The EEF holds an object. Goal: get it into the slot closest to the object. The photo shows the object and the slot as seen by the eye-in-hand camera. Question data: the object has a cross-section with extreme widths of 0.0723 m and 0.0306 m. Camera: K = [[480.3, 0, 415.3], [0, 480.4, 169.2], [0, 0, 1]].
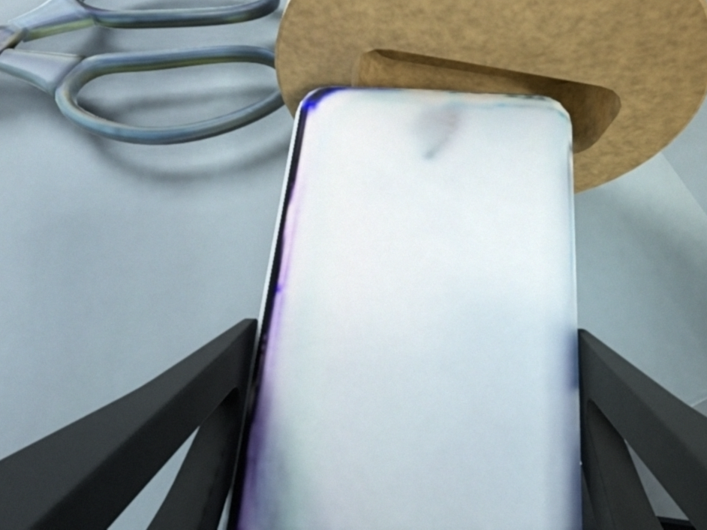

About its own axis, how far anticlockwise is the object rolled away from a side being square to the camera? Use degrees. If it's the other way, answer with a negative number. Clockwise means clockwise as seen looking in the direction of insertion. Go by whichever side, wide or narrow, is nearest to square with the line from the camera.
4
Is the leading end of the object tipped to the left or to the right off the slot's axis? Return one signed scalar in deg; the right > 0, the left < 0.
0
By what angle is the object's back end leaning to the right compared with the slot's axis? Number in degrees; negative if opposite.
0
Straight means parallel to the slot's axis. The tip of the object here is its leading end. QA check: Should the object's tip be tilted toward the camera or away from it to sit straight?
The tip should be tilted 13° away from the camera.
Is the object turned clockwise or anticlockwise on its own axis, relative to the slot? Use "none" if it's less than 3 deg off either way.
anticlockwise
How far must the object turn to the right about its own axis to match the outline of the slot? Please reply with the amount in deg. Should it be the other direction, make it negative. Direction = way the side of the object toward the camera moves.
11
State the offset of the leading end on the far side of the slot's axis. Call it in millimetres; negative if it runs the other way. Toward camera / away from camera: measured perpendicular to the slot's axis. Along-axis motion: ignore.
-3.7
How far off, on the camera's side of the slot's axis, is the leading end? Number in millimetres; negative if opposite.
3.7
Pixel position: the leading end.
(434, 104)
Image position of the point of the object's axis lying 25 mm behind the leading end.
(428, 188)
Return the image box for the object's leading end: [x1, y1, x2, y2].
[314, 81, 556, 124]
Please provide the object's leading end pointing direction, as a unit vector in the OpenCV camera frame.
[0.08, -0.94, 0.33]
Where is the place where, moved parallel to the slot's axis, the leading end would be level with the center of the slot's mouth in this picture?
(434, 97)
